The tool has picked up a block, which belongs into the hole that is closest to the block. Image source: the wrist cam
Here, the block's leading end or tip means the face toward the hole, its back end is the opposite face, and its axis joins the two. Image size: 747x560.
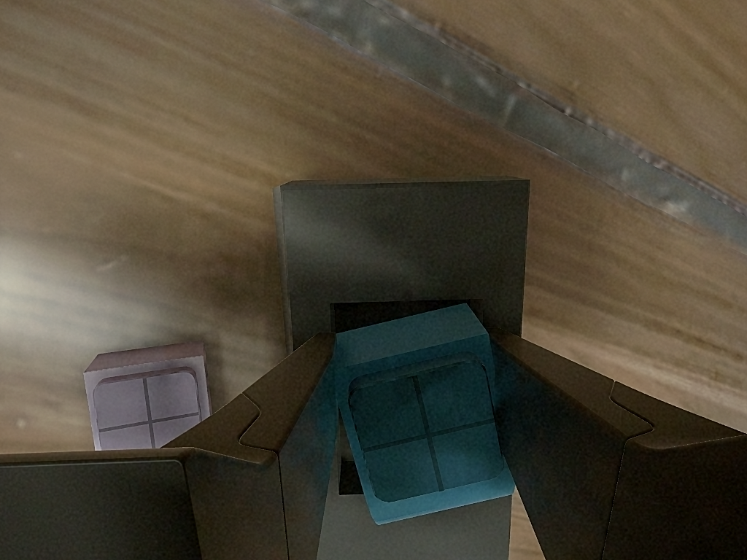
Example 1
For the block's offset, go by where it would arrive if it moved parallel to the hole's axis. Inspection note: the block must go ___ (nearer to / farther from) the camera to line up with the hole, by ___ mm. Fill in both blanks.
Nearer to, 2 mm
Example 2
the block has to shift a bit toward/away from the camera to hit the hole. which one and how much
toward, 2 mm
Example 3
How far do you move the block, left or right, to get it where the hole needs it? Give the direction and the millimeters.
3 mm left
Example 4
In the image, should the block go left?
Yes
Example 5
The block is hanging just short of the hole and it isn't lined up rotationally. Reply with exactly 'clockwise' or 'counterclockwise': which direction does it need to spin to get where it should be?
clockwise
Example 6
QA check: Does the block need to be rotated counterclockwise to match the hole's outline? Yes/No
No
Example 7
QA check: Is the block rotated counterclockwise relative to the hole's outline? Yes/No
Yes
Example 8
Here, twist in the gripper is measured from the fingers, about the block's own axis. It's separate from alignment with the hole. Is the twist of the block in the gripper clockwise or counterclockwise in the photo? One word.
counterclockwise
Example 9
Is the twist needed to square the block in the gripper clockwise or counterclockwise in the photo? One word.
clockwise
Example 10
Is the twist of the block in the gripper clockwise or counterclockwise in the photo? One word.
counterclockwise
